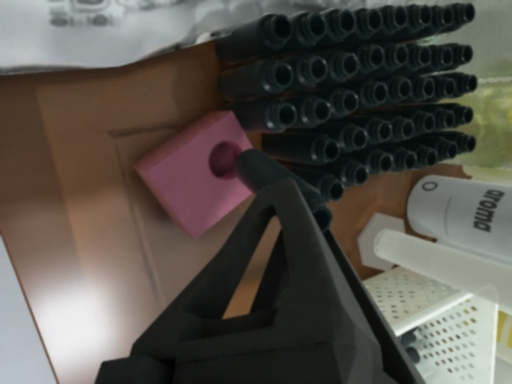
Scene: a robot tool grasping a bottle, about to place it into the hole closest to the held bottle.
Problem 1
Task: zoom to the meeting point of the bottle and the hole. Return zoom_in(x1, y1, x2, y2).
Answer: zoom_in(190, 120, 300, 230)
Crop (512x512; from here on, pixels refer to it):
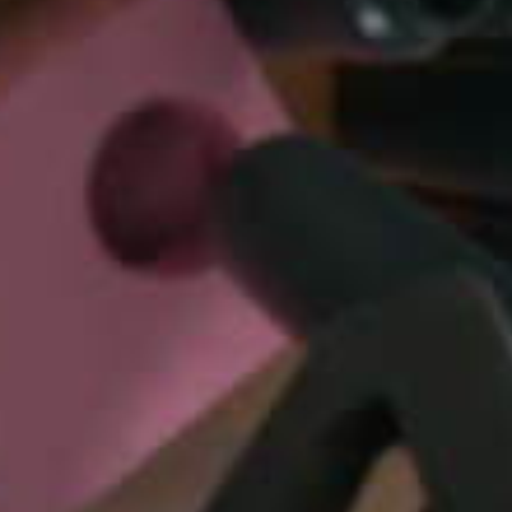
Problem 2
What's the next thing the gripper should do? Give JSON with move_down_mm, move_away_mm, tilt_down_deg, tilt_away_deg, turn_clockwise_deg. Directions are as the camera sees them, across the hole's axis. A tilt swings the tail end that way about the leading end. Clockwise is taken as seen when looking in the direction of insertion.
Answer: {"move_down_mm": -0.1, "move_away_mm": 0.0, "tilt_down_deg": -14, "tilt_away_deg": 1, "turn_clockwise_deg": 0}
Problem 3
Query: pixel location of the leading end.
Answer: [281, 212]
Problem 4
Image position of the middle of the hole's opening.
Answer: [172, 189]
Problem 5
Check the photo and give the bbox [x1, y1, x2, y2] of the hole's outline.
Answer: [85, 95, 254, 281]
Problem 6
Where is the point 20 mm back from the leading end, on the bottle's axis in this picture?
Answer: [360, 278]
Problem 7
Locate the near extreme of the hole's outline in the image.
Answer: [87, 171]
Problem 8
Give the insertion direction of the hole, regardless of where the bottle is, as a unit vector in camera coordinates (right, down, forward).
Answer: [-0.49, -0.16, 0.86]
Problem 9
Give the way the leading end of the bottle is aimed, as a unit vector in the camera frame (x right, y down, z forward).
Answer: [-0.40, -0.38, 0.83]
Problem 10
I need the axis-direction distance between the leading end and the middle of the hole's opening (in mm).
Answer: 28.4 mm
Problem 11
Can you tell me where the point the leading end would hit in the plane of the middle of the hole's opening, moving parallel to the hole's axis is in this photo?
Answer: [171, 189]
